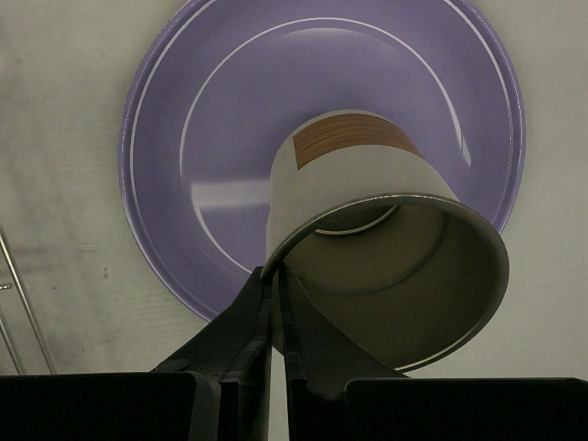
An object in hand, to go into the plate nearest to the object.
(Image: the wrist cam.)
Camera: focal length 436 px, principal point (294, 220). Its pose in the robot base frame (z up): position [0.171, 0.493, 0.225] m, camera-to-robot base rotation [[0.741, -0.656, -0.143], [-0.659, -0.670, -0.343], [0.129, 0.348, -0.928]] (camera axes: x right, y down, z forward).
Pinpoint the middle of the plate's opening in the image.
(331, 181)
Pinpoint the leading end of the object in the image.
(342, 177)
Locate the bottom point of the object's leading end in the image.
(337, 234)
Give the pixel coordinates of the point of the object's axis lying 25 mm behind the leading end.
(352, 207)
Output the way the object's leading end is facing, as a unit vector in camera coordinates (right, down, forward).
[-0.07, -0.57, 0.82]
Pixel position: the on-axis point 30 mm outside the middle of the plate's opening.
(346, 200)
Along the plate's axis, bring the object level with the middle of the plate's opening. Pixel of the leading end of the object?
(337, 172)
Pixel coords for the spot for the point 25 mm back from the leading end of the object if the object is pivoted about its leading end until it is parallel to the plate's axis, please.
(356, 193)
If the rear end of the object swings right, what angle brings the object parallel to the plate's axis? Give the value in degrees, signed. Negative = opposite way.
3.3
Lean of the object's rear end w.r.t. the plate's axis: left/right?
Left
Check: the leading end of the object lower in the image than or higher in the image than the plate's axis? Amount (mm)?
4.1 mm higher
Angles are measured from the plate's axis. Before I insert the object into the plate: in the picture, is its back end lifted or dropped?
Dropped
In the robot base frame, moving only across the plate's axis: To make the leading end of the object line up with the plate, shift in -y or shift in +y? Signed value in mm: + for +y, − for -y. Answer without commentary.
-1.1
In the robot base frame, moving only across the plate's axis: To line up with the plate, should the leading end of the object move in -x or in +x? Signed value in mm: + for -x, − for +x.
4.9
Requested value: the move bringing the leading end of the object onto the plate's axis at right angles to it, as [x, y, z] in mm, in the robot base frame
[-4.9, -1.1, 0.0]
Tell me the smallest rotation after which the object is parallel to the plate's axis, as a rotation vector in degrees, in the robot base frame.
[-9, 12, 0]
